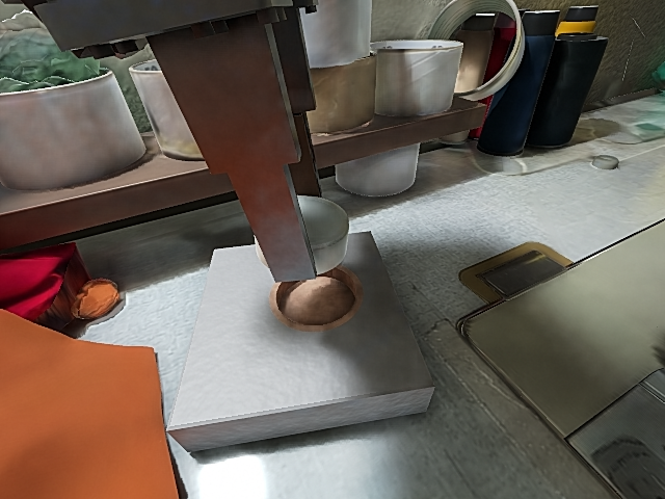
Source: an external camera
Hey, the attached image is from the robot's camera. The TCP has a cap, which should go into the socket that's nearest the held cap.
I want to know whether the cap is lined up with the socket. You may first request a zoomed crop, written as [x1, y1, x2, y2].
[240, 180, 400, 340]
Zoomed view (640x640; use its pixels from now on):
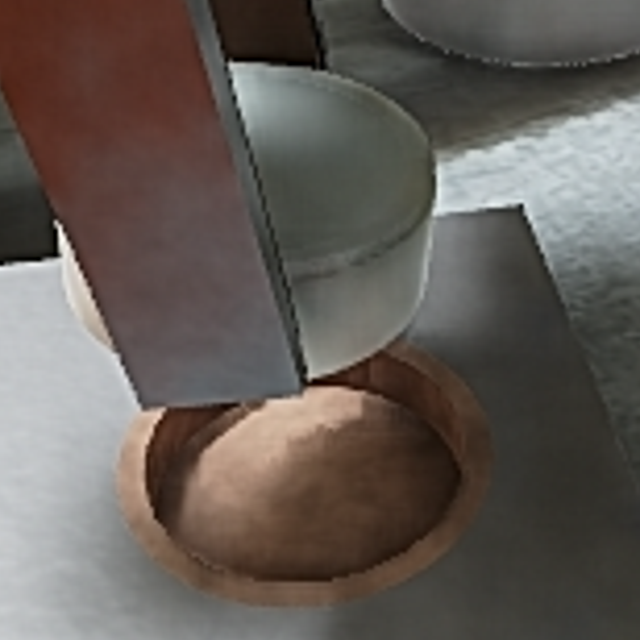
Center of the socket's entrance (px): (305, 449)
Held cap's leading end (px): (247, 267)
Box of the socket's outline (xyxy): [143, 341, 465, 583]
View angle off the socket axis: 43°
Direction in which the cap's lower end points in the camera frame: [-0.06, 0.77, 0.63]
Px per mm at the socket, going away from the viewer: 5.5
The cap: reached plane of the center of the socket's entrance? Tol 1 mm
No
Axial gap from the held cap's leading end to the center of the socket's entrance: 31.8 mm
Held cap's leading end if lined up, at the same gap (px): (284, 263)
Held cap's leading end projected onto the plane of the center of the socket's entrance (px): (273, 453)
